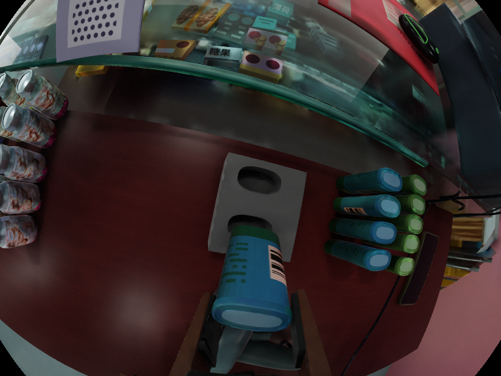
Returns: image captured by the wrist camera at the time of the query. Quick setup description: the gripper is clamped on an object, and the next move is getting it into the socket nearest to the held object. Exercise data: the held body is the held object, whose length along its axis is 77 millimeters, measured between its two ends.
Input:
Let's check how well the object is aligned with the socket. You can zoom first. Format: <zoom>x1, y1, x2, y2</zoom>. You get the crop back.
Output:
<zoom>200, 150, 380, 330</zoom>
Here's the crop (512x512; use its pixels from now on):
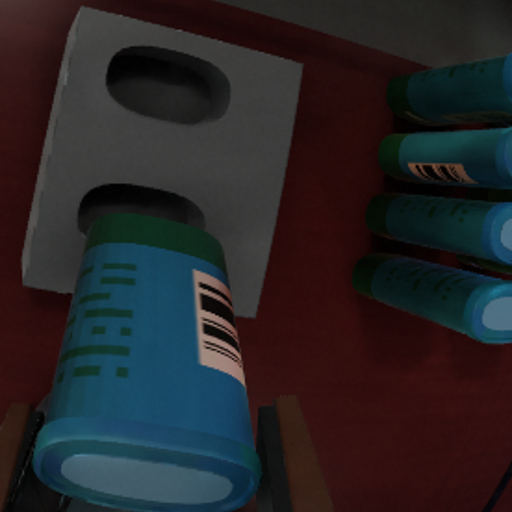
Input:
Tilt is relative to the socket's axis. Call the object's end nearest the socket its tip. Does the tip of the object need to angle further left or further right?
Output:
Further left
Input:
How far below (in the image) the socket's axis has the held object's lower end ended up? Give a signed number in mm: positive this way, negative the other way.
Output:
+6
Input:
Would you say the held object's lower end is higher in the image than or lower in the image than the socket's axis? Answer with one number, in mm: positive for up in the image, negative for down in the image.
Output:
-6
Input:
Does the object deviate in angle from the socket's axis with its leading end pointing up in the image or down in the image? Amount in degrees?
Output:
up, 22.2°
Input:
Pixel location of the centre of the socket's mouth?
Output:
[142, 222]
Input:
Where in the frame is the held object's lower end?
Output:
[155, 250]
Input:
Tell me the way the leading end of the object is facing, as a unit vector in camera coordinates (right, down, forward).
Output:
[0.03, -0.31, 0.95]
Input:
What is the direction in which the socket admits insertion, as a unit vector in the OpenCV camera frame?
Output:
[-0.22, 0.07, 0.97]
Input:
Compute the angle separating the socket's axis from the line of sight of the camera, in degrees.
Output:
14.7°
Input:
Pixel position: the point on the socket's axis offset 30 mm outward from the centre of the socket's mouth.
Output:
[168, 238]
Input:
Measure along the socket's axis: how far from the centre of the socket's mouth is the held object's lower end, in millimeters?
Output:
Unclear when looking along the axis: about 1 to 19 mm. A side view would help.
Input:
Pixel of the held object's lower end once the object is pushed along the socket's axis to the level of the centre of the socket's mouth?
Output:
[143, 241]
